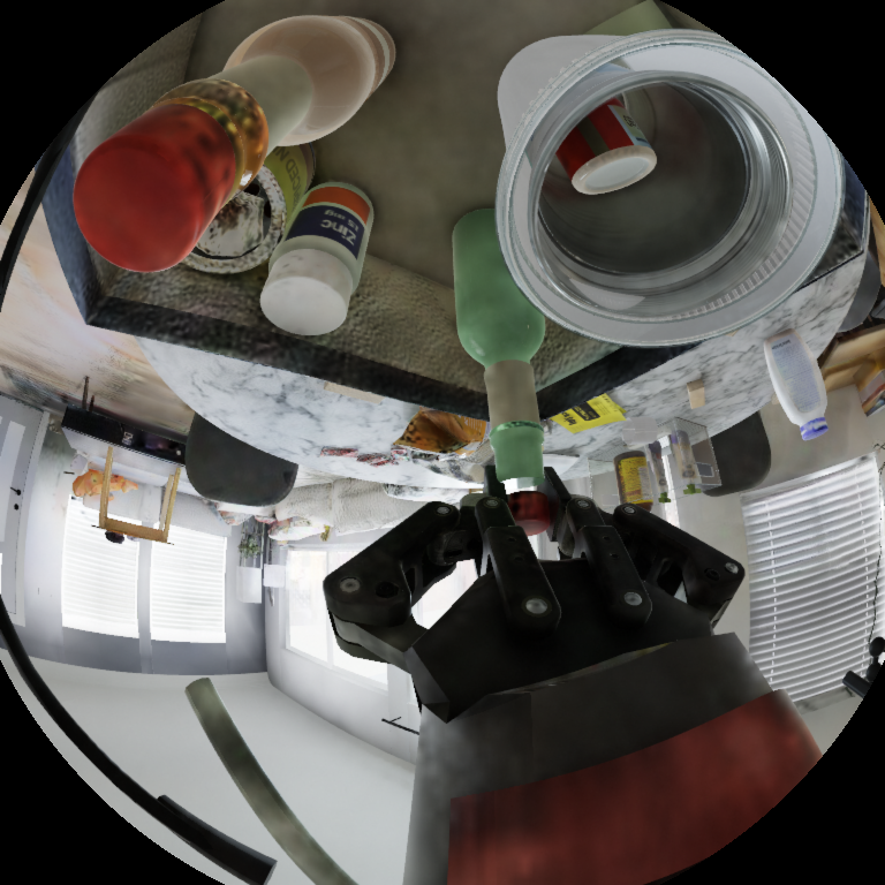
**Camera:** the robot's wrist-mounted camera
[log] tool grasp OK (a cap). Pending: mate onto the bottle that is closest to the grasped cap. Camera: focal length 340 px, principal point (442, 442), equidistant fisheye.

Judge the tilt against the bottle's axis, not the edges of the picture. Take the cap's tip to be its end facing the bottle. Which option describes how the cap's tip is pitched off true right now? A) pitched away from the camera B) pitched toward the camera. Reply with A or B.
A
